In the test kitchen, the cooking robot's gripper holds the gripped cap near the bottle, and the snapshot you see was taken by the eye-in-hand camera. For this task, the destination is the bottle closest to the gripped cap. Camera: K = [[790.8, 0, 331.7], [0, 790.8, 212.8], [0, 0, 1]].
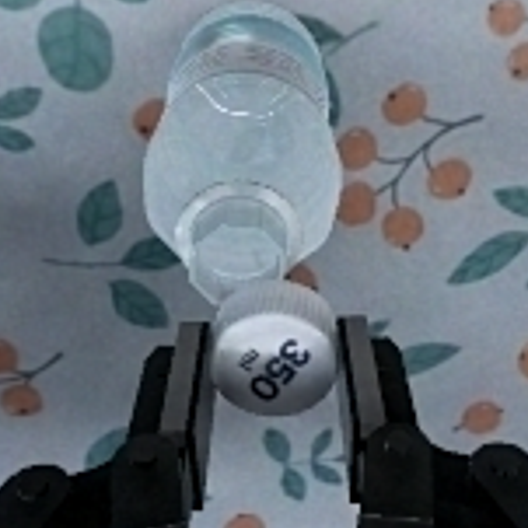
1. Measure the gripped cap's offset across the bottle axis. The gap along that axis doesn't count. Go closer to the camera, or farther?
Closer.

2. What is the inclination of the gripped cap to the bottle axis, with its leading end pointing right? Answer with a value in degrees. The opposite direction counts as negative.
3

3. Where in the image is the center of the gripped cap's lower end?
(276, 331)

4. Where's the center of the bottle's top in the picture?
(237, 268)

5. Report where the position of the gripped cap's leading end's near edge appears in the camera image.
(278, 279)

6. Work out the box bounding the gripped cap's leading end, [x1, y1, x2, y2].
[214, 279, 337, 379]

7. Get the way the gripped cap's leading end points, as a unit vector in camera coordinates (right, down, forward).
[-0.01, -0.46, 0.89]

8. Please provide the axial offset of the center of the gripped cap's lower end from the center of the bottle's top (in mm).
7.5 mm

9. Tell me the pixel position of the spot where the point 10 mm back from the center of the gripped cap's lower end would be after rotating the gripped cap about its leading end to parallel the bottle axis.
(276, 357)

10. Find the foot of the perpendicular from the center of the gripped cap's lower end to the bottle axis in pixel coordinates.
(236, 285)

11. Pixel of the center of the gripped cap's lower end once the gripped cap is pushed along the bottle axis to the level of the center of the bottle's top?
(276, 313)
